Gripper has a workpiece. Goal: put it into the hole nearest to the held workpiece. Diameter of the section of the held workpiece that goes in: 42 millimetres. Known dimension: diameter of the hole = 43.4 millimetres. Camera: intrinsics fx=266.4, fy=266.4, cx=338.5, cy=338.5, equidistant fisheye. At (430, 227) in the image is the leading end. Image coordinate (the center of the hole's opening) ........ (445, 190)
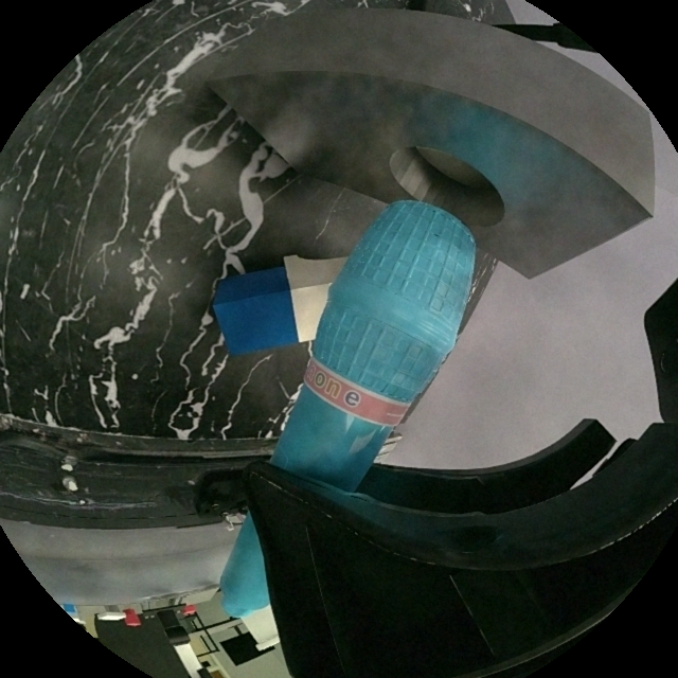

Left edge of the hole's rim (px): (389, 163)
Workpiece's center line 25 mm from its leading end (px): (405, 286)
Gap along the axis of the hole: 12.5 mm
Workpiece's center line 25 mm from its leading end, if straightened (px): (399, 285)
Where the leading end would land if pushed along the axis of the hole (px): (444, 200)
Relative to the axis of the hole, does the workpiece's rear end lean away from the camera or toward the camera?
Toward
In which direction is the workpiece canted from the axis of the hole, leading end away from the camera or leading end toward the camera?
Away
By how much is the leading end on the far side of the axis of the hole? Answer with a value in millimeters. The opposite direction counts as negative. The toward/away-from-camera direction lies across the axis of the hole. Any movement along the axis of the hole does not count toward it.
8.4
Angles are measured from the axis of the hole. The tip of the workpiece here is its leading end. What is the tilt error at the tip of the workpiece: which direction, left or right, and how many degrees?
Left, 4°
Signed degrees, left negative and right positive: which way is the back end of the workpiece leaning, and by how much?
+4°
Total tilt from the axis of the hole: 9 deg
